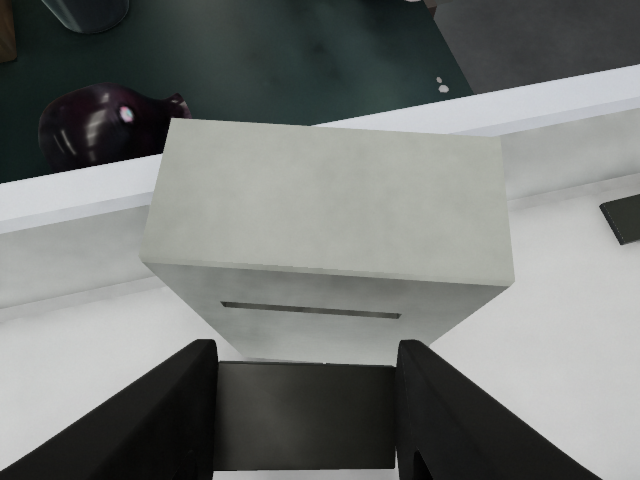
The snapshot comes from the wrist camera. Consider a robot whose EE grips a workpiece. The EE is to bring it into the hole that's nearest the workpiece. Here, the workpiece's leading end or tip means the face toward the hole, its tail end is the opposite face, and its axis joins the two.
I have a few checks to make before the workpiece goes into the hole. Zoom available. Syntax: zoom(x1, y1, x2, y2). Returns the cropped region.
zoom(130, 110, 500, 480)
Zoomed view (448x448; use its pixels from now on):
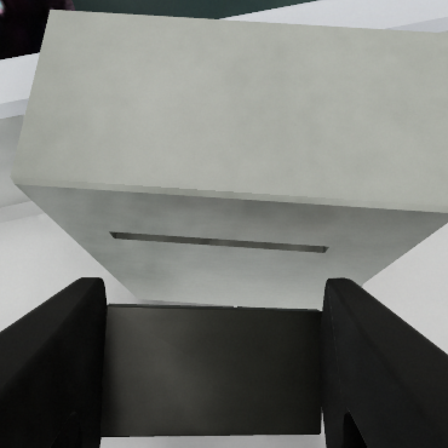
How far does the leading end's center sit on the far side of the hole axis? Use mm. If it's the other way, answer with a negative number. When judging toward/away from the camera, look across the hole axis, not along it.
0.0
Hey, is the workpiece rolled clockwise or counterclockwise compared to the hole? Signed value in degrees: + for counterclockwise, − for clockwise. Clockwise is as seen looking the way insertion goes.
-11
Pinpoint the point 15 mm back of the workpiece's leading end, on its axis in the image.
(211, 431)
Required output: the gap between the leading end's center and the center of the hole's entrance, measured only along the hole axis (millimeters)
8.5 mm
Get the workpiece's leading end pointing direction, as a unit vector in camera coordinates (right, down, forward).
[0.05, -0.99, 0.16]
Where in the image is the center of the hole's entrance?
(218, 242)
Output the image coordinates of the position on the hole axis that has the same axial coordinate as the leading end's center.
(213, 306)
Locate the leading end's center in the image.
(217, 307)
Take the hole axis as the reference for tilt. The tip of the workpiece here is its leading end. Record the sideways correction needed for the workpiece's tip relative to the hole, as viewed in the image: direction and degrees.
Right, 2°
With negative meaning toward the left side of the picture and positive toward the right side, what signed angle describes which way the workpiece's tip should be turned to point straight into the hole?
+2°
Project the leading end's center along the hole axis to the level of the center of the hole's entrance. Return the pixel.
(222, 242)
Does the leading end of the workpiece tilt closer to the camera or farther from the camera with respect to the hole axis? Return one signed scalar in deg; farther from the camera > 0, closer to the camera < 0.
-13
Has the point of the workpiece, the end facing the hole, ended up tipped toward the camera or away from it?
Toward the camera
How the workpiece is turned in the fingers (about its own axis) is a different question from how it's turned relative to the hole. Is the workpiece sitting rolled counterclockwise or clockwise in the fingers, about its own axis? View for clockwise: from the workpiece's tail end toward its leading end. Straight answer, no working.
Clockwise
